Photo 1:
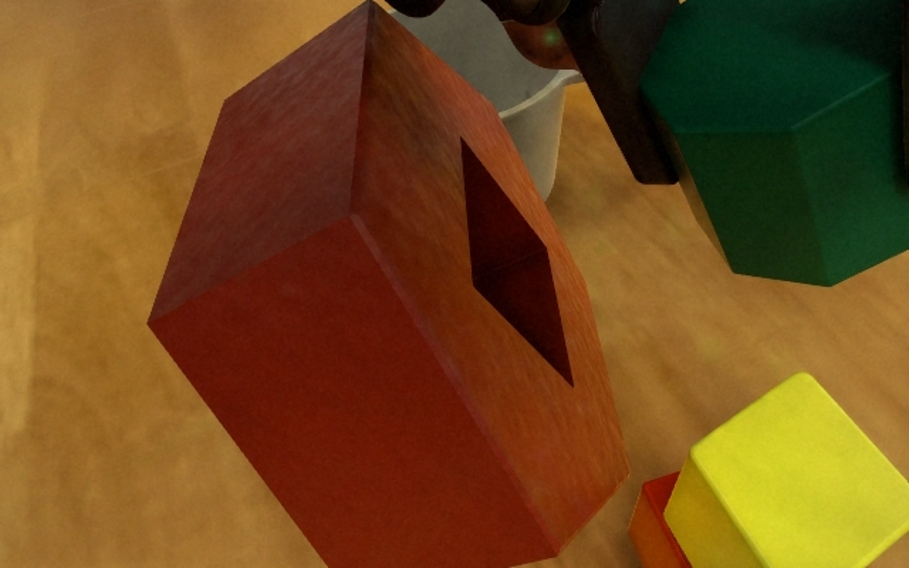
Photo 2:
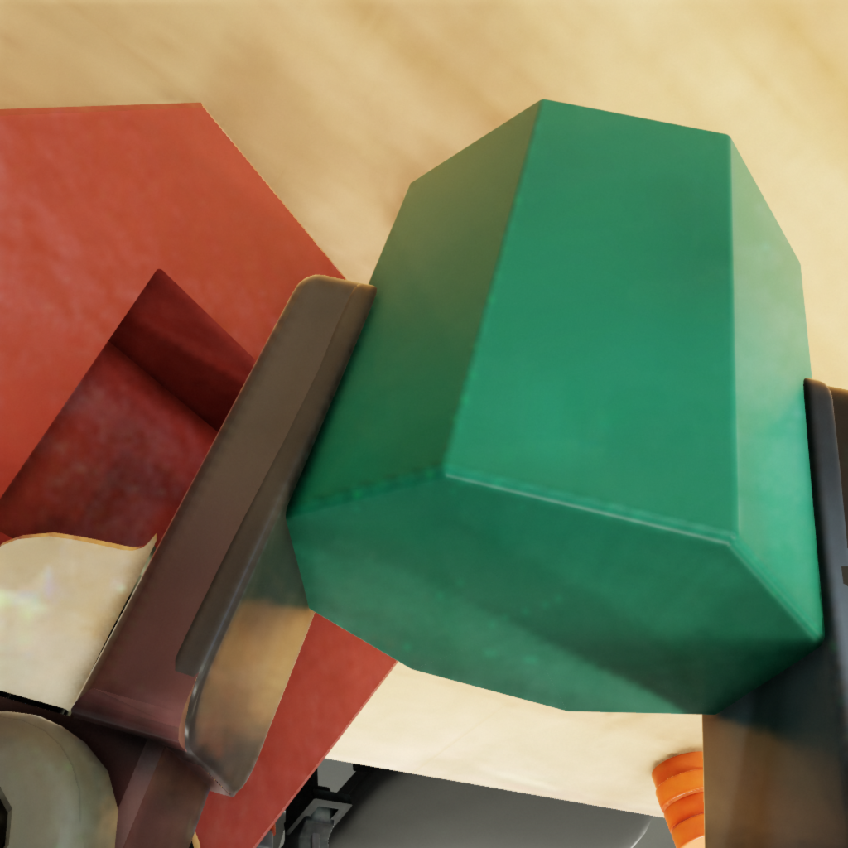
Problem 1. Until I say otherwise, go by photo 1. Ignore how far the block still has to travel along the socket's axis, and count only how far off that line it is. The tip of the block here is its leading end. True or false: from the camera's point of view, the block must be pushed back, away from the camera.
True

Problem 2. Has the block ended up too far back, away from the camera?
No

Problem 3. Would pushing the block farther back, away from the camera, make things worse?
No

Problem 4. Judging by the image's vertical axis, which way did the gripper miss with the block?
Up

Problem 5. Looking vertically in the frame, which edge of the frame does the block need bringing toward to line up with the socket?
The bottom edge

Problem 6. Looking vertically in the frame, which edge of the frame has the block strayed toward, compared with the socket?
The top edge

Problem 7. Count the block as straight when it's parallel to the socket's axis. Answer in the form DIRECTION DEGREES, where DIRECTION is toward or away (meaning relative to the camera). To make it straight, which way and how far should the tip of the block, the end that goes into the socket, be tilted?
away 6

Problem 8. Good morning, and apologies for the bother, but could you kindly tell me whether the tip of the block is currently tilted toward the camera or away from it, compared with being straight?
Toward

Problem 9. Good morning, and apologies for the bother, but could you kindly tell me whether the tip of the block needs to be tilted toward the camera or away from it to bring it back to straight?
Away

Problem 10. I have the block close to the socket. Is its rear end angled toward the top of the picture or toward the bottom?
Top

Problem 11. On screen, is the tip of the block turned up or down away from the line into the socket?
down

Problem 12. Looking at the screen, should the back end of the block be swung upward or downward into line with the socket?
downward
